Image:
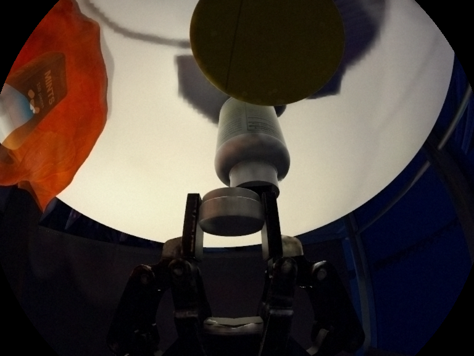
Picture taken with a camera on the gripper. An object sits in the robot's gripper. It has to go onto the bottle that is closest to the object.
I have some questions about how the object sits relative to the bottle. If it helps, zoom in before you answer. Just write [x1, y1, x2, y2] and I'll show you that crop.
[110, 100, 290, 280]
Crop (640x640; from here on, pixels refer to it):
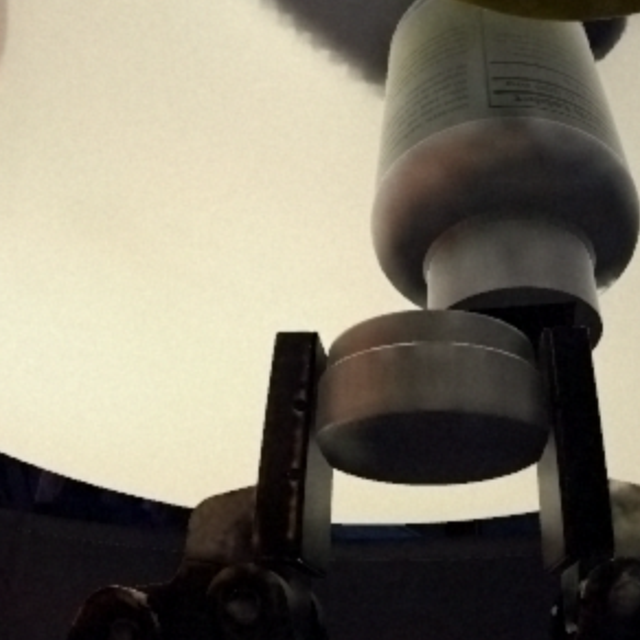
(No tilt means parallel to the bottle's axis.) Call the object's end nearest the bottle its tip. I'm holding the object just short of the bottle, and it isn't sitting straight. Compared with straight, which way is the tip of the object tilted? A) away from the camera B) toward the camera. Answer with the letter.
B
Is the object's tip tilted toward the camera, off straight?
Yes.
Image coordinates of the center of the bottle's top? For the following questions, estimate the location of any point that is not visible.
(515, 339)
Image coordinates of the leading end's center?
(431, 363)
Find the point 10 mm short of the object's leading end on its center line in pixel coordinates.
(431, 416)
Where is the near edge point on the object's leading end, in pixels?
(421, 309)
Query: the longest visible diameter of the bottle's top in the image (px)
176 px
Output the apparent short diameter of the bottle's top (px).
93 px
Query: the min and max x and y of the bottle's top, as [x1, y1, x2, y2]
[427, 286, 603, 380]
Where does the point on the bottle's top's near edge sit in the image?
(519, 286)
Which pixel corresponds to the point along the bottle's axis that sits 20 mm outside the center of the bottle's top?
(523, 442)
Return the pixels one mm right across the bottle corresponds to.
5.5
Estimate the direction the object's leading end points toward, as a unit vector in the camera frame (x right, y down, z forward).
[-0.03, -0.82, 0.57]
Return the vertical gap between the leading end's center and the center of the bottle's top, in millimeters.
4.8 mm
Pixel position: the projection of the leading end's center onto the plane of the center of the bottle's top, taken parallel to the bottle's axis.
(431, 339)
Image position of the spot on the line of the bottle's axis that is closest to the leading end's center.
(517, 362)
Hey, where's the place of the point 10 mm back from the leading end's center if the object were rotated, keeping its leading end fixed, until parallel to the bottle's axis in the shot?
(430, 415)
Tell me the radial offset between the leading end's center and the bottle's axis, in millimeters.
15.2 mm
